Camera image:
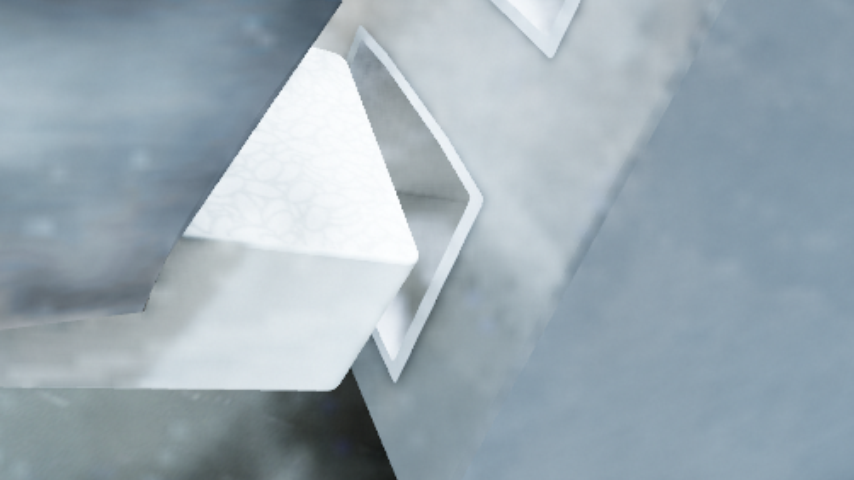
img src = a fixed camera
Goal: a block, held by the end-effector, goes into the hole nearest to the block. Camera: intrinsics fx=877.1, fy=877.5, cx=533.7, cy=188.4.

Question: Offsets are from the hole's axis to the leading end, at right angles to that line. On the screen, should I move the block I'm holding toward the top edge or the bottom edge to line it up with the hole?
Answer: top
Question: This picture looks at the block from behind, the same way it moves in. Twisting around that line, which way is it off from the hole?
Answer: Clockwise.
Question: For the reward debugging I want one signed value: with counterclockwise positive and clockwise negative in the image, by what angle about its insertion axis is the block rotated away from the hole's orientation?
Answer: -9°
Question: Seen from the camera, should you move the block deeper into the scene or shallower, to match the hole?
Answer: Deeper
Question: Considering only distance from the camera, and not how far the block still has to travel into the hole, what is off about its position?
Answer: It is too close to the camera
